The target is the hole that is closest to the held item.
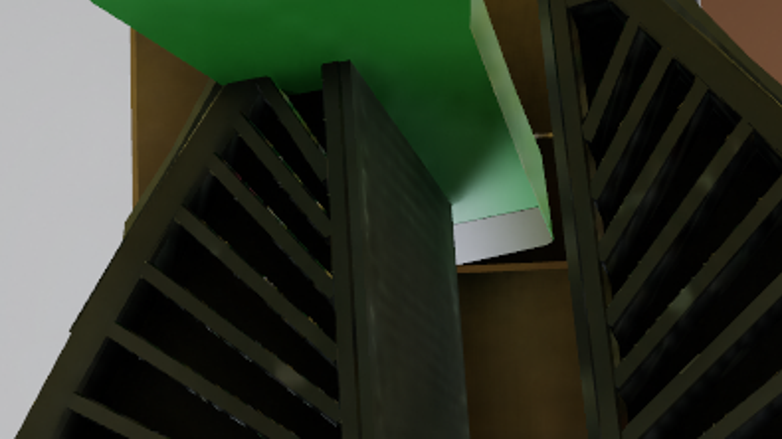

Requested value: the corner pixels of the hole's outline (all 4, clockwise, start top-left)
x=386, y=140, x=588, y=131, x=596, y=267, x=391, y=276
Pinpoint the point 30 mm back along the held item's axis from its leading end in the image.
x=383, y=62
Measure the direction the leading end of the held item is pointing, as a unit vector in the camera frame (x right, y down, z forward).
[0.20, 0.51, 0.84]
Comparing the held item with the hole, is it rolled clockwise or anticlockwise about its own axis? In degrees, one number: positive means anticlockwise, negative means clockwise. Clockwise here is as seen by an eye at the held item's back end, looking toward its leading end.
6
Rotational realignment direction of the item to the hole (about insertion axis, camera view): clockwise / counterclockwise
clockwise
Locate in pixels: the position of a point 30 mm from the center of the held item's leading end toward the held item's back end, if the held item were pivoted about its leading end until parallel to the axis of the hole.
x=465, y=233
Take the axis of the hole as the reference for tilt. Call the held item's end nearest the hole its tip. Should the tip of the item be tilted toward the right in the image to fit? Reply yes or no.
no
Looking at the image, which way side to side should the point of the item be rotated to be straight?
Left
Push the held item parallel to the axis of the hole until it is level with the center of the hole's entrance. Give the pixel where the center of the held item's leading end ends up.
x=468, y=221
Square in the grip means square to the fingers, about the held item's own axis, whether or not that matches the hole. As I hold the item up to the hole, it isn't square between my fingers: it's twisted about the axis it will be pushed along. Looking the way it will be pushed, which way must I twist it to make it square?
Clockwise
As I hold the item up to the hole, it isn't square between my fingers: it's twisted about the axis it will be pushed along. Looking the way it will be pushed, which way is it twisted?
Counterclockwise
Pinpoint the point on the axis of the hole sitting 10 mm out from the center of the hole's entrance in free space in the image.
x=491, y=205
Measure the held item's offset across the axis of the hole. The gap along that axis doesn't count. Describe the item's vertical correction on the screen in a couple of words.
Move it up
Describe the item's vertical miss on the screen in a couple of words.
Too far down
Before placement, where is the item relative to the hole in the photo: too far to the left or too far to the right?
It's too far to the left.
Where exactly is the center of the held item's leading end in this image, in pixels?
x=467, y=222
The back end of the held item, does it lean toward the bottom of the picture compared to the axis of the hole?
no
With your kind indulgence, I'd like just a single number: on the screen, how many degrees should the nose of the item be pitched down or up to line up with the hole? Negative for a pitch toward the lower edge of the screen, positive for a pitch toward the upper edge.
+21°
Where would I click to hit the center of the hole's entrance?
x=490, y=203
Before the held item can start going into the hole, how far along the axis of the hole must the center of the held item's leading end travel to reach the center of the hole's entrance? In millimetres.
Hard to tell from nearly end-on: roughly 0 to 15 mm. A look from the side would settle it.
